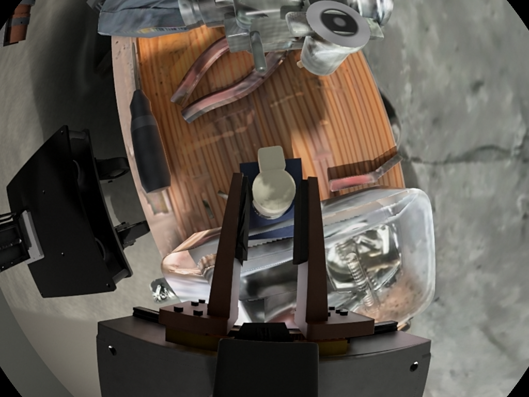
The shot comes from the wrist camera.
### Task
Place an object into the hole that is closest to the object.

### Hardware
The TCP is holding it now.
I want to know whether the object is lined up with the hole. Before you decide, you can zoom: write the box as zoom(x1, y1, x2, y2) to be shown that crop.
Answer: zoom(210, 150, 320, 260)
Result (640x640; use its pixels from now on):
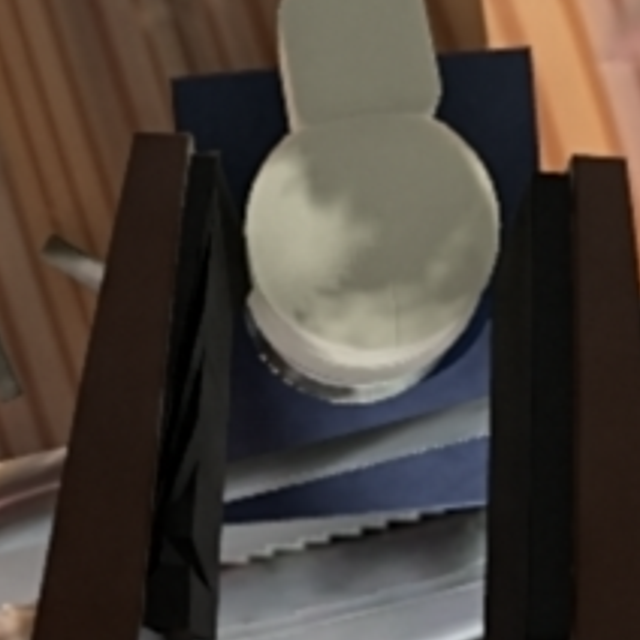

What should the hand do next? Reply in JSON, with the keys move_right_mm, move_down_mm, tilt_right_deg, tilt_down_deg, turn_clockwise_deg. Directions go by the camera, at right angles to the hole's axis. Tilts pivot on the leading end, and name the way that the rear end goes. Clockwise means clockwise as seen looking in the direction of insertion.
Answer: {"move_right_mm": 4.0, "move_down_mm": -1.1, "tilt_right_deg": -2, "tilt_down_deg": 17, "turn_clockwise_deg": 0}

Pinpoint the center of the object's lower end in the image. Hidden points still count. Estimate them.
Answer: [351, 294]

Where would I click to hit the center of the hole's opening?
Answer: [386, 279]

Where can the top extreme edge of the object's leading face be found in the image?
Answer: [350, 189]

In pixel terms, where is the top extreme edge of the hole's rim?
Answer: [387, 167]

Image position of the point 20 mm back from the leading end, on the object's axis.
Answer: [362, 262]

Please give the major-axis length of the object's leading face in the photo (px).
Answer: 217

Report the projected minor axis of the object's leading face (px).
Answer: 211

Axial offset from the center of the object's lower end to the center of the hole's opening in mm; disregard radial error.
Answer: Can't tell exactly when looking along the axis: probably 1 to 16 mm. A look from the side would help.

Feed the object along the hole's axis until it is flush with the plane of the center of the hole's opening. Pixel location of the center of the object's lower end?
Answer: [351, 288]

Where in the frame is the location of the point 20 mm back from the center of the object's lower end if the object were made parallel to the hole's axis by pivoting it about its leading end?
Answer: [355, 325]

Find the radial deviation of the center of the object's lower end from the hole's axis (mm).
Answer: 4
